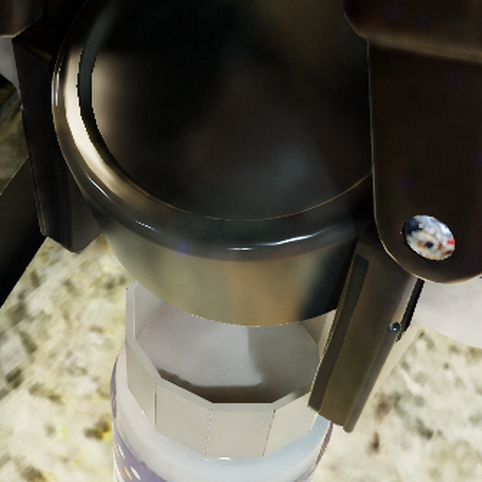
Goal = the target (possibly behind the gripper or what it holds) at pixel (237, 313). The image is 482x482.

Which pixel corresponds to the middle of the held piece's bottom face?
(258, 173)

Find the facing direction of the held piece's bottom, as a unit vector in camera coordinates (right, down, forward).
[0.12, 0.36, 0.93]

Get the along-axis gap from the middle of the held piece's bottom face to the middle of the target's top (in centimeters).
3.64

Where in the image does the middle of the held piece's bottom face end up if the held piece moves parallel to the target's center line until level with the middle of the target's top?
(235, 326)

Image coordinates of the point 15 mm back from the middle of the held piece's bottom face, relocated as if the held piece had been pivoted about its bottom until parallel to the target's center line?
(271, 83)

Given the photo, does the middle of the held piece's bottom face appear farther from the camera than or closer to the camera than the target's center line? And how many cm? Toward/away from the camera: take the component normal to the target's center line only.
0.28 cm closer

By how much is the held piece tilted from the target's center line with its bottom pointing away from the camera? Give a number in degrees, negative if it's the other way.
13.2

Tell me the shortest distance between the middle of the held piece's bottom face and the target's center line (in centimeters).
0.28
